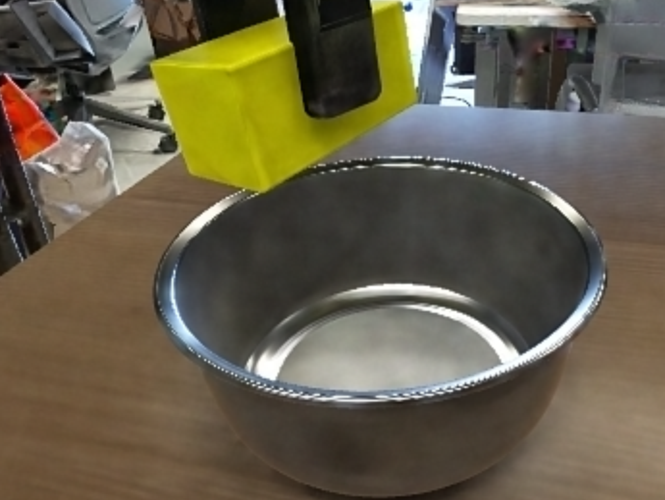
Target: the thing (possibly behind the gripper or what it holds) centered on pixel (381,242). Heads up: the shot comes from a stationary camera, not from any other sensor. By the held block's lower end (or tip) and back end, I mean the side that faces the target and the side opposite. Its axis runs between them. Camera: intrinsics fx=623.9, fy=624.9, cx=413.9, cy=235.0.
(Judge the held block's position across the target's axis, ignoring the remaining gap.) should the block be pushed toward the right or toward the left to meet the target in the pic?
toward the right

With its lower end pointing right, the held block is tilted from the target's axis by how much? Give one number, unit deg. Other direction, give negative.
7

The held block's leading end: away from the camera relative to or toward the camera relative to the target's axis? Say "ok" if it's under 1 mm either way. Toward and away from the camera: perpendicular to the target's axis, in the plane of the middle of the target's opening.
Away
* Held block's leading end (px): [311, 138]
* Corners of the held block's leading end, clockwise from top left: [188, 175], [345, 97], [419, 105], [264, 194]
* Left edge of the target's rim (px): [166, 261]
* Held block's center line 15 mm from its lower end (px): [298, 83]
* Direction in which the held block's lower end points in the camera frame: [0.14, 0.86, 0.50]
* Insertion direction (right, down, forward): [0.02, 0.87, 0.50]
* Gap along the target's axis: 25.3 mm
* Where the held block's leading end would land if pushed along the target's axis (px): [321, 220]
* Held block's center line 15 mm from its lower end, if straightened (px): [305, 83]
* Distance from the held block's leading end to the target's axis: 22.5 mm
